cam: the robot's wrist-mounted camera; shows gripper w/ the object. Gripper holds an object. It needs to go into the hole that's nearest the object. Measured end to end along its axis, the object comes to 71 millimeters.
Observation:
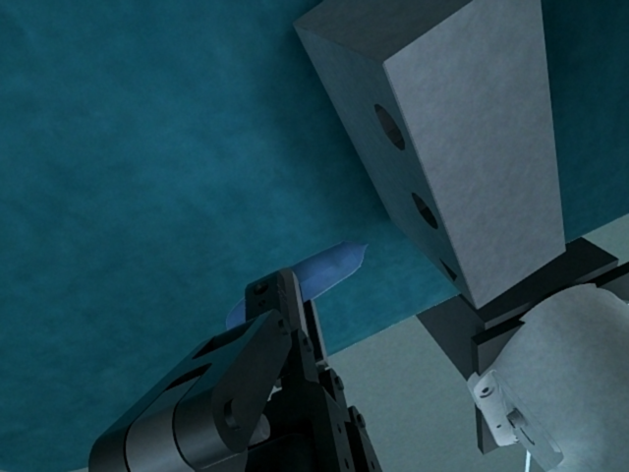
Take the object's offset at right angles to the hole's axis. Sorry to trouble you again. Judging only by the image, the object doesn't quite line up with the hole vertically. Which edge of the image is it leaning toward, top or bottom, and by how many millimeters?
Top, 1.8 mm
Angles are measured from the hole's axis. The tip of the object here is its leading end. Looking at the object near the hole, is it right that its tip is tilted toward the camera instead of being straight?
No
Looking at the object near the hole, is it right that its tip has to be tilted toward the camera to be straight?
Yes
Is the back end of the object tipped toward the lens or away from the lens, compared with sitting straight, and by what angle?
Toward the lens, 3°
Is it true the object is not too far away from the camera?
No
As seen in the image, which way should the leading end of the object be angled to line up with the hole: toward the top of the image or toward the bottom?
top
